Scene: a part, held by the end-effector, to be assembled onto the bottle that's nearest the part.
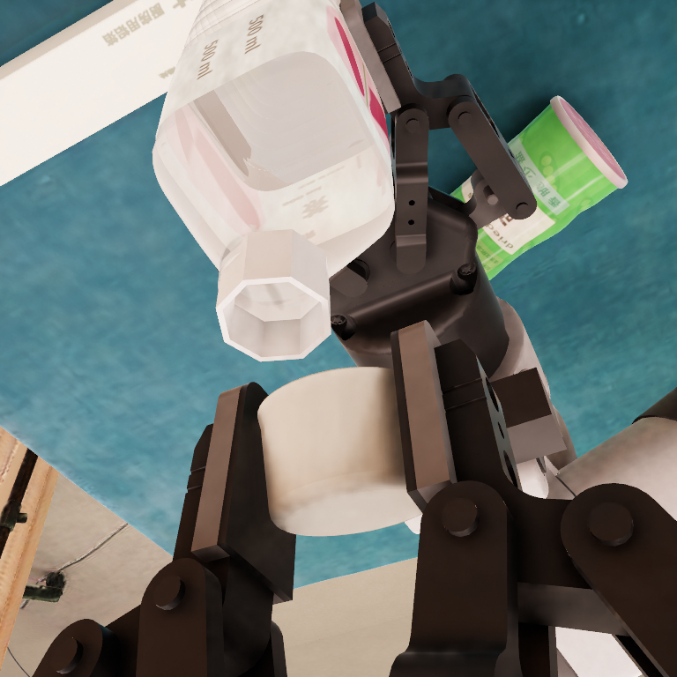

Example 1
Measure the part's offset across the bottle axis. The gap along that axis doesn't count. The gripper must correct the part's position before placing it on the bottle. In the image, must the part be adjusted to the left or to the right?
To the left
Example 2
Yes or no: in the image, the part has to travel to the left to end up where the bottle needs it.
Yes
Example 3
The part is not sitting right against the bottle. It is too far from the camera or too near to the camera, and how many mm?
Too near to the camera, by 2 mm.
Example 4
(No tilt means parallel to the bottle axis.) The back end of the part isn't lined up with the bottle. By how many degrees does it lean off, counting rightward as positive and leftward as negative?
+7°
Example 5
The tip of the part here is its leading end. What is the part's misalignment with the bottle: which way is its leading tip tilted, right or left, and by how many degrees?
Left, 7 degrees
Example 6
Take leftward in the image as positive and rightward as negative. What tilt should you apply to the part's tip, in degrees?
-7°
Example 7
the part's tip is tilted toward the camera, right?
yes
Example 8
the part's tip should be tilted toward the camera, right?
no
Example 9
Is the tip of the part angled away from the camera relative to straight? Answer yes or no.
no
